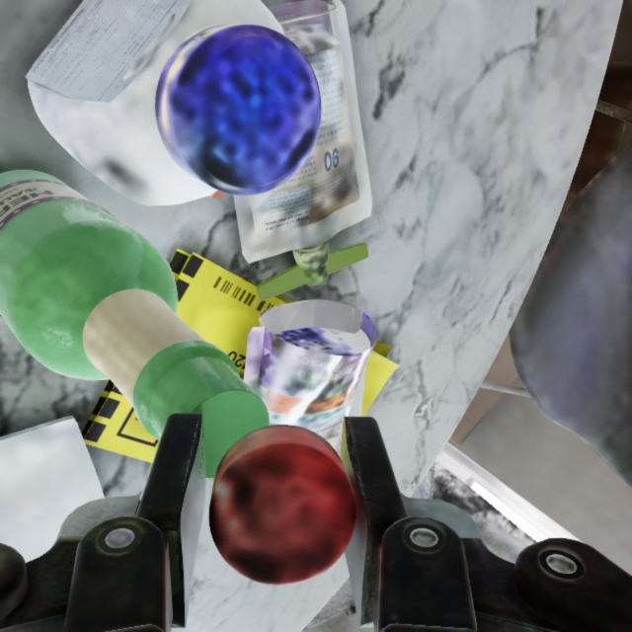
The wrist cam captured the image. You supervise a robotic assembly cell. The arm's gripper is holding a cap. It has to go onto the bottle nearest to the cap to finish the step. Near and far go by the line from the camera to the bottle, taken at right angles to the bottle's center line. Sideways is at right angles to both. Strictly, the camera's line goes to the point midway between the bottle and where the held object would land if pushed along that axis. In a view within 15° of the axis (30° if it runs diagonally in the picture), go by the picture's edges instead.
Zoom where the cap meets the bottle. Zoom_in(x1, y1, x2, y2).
zoom_in(50, 270, 380, 600)
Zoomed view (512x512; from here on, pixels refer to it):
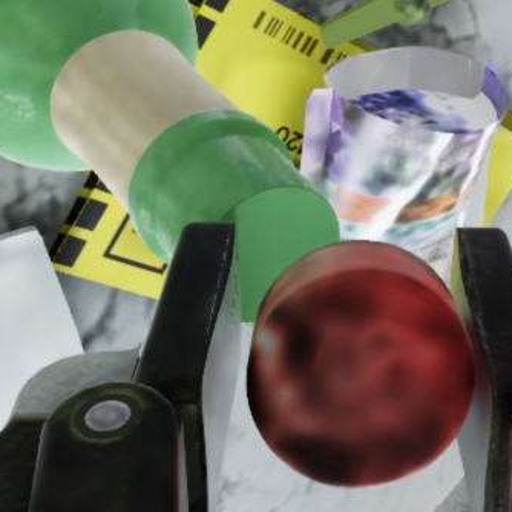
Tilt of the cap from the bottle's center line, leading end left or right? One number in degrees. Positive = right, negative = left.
+11
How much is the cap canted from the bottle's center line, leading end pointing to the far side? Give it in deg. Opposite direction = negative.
+28
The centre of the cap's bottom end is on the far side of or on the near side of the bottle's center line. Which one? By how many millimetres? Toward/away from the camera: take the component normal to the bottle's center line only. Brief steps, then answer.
Leading end at (357, 340), bottle at (272, 256)
Gap along the axis ≈ 25.1 mm
Pushed straight on, it lands at (268, 238)
Its miss has a component of 16.3 px to the near side
Scale that way ≈ 5.69 px/mm
Offset = 16.3 / 5.69 = 2.9 mm
=> 2.9 mm to the near side
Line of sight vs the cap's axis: 21 degrees
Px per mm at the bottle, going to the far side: 5.6
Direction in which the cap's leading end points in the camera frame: [-0.11, -0.12, 0.99]
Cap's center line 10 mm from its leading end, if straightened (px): (401, 391)
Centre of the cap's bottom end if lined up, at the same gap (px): (361, 360)
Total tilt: 30 degrees
